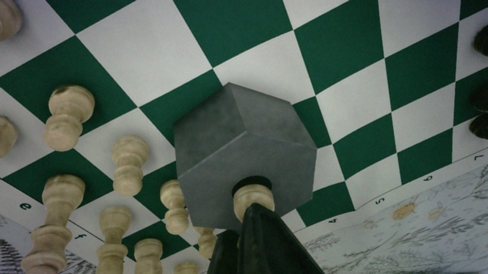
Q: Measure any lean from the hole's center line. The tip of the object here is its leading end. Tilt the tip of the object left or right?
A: Left

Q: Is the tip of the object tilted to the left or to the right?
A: The tip is tilted to the right.

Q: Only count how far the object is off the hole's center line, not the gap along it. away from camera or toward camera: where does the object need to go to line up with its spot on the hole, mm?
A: toward camera, 2.4 mm

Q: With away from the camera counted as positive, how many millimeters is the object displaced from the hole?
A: 2.4 mm

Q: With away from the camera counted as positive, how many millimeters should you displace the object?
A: -2.4 mm

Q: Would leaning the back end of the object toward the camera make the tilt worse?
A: Yes
